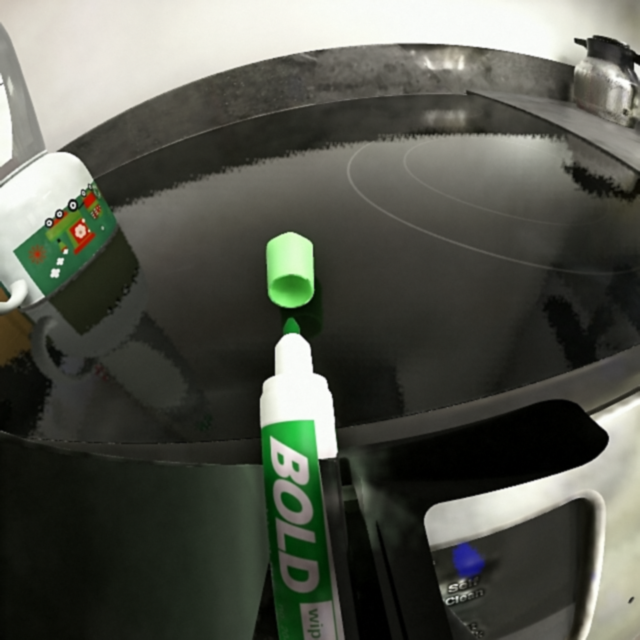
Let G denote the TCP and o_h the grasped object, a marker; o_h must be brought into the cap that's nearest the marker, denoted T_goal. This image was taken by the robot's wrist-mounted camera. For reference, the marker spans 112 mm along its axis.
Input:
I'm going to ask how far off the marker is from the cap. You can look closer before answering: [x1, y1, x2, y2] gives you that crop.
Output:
[110, 170, 390, 450]
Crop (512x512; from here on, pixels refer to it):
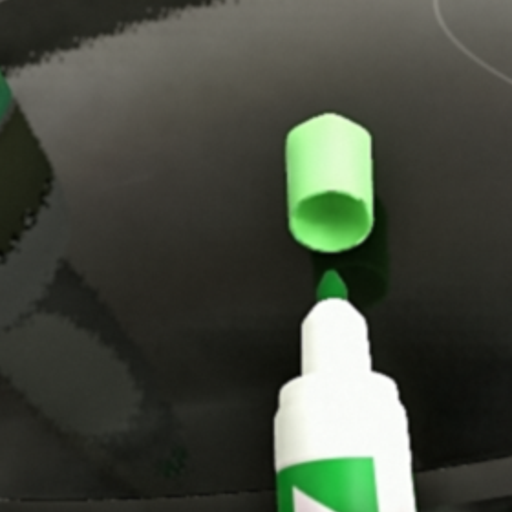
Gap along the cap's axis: 19.7 mm
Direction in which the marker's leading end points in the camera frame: [-0.10, -0.84, 0.53]
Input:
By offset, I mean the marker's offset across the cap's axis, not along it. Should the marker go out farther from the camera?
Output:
Yes
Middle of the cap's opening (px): (331, 222)
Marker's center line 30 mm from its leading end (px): (343, 470)
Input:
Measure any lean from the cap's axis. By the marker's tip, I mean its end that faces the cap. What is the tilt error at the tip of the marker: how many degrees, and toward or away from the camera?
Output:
11° toward the camera
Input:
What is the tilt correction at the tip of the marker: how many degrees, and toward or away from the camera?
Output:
11° away from the camera
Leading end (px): (330, 272)
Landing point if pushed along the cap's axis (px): (327, 190)
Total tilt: 11 deg
